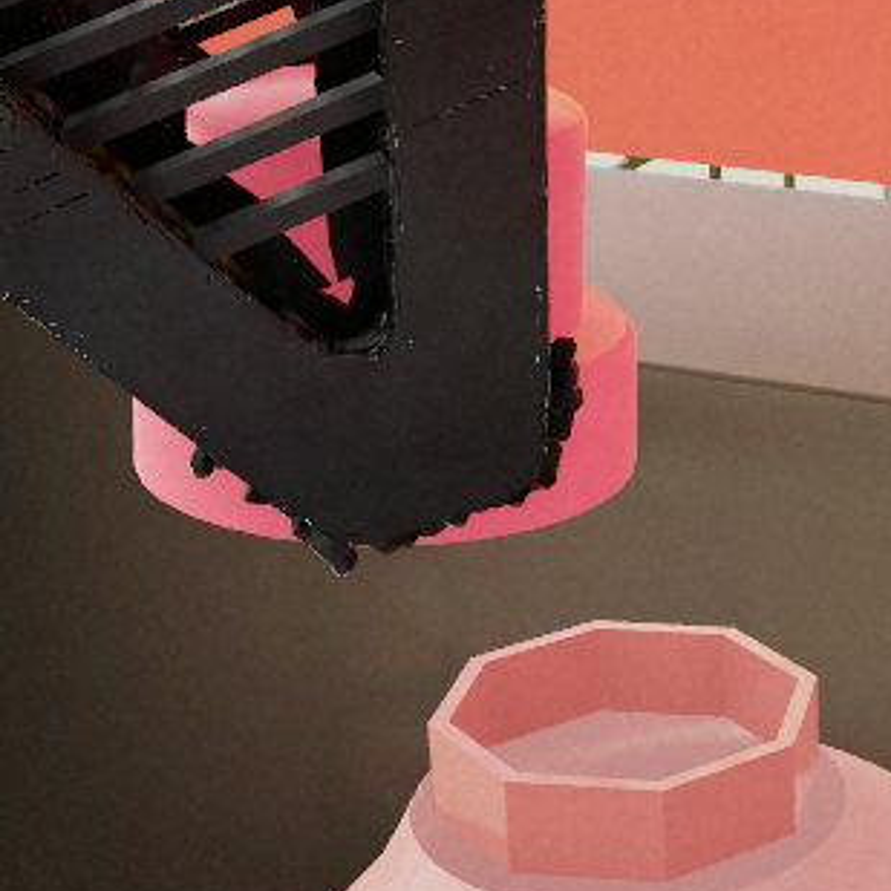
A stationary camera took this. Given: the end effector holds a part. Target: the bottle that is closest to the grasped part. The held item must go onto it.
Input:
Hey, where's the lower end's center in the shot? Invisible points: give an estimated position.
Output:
(390, 453)

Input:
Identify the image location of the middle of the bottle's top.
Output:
(627, 699)

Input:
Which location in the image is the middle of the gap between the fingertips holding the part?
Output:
(430, 432)

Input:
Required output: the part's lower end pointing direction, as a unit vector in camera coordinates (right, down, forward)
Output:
[-0.07, 0.94, 0.33]

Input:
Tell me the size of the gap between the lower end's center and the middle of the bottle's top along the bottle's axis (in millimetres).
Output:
22 mm

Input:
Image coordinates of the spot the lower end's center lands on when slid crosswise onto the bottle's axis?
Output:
(616, 438)

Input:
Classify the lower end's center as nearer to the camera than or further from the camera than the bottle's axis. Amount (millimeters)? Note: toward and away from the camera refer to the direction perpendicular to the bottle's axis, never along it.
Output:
0 mm

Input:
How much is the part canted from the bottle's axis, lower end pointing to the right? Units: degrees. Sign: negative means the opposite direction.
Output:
-4

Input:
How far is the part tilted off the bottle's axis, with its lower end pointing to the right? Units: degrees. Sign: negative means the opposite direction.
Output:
-4

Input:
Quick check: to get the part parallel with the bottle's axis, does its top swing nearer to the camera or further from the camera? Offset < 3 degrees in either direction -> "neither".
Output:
neither

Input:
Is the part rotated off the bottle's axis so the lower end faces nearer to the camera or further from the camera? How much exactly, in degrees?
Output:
0 degrees
